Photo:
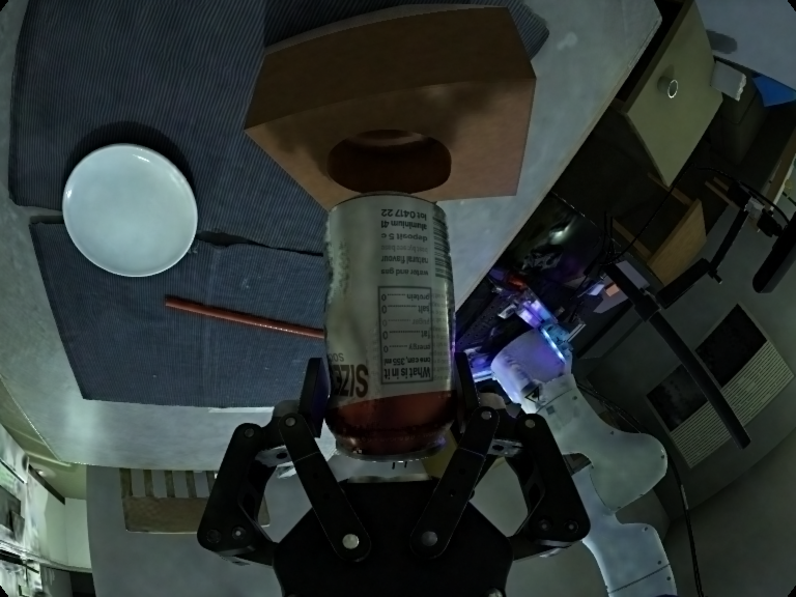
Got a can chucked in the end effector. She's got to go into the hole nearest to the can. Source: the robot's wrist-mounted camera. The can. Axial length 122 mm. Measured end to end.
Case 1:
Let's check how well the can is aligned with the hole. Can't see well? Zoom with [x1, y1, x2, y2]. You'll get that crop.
[160, 50, 600, 490]
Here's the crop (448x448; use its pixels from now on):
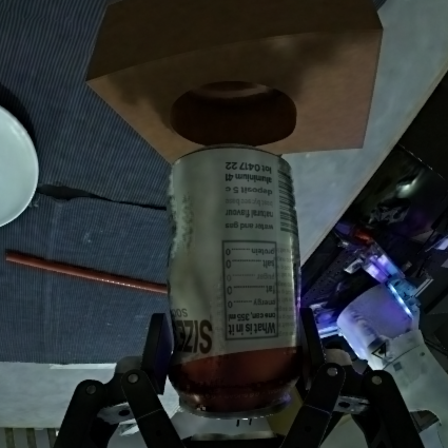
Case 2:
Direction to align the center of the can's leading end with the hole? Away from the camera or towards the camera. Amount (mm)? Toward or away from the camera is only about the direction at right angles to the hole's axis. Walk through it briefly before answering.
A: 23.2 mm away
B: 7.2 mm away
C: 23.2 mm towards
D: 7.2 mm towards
Leading end at [233, 164], hole at [235, 120]
Gap along the axis ≈ 23.4 mm
Pushed straight in, it lands at [233, 127]
Its miss has a component of 6.8 px away from the camera
Scale that way ≈ 0.94 px/mm
Offset = 6.8 / 0.94 = 7.2 mm
So: D
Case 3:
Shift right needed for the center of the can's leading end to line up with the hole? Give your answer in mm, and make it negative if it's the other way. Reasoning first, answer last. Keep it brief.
Leading end at [233, 164], hole at [235, 120]
Gap along the axis ≈ 23.4 mm
Pushed straight in, it lands at [233, 127]
Its miss has a component of 2.6 px left
Scale that way ≈ 1.83 px/mm
Offset = 2.6 / 1.83 = 1.4 mm
So: 1.4
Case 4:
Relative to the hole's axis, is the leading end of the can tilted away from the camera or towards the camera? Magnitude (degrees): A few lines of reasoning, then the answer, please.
If it were straight, the can would be seen about 65° from end-on
It's seen about 66° from end-on
Its rear end leans 66 - 65 = 1° away from the camera, so its leading end points towards the camera
So: 1° towards
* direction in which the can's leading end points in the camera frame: [-0.02, -0.99, 0.15]
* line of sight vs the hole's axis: 58°
